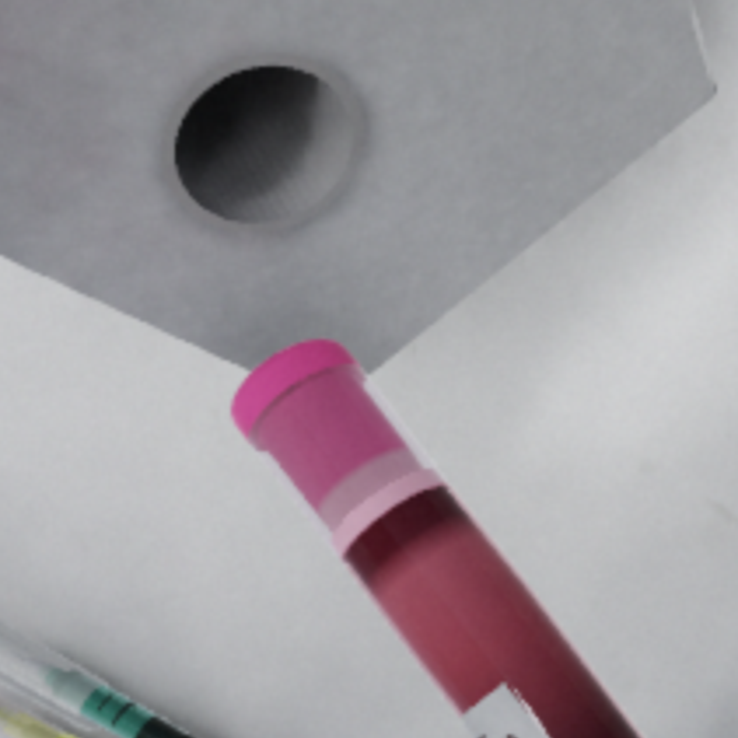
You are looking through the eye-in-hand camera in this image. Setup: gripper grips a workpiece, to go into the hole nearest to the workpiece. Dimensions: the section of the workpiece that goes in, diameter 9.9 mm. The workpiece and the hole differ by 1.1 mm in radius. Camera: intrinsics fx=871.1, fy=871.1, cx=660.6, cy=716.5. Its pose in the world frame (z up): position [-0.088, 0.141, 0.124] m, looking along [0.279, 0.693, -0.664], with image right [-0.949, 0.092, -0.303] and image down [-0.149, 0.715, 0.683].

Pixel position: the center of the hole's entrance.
(268, 151)
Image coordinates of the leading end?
(286, 379)
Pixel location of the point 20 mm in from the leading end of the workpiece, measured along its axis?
(457, 602)
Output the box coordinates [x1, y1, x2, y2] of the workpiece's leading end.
[225, 332, 343, 423]
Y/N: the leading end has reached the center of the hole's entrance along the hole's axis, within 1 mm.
no
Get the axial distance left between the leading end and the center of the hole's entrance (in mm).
11.1
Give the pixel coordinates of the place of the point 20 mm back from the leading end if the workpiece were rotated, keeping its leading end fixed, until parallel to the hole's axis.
(421, 613)
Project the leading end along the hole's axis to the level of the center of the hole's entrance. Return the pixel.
(213, 253)
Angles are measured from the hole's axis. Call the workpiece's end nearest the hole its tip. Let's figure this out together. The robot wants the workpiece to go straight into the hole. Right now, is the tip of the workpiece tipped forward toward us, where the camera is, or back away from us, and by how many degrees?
Forward toward us, 9 degrees.
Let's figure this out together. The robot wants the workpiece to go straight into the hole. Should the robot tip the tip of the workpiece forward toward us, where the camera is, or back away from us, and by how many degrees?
Back away from us, 9 degrees.
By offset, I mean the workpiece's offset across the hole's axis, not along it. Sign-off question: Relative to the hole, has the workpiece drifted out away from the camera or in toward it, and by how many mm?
Out away from the camera, 6.0 mm
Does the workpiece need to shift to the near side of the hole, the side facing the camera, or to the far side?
near
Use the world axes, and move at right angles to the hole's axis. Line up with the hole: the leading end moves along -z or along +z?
-z
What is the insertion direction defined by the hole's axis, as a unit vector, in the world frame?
[0.63, -0.61, -0.48]
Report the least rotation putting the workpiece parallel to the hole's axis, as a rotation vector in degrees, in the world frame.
[9, 7, 2]
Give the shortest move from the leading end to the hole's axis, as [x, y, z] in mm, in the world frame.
[-6.8, -6.0, -1.4]
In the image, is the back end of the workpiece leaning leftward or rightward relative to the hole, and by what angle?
Rightward, 7°
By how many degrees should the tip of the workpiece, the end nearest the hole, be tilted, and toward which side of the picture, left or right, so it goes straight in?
7° to the right
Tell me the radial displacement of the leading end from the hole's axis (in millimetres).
9.2
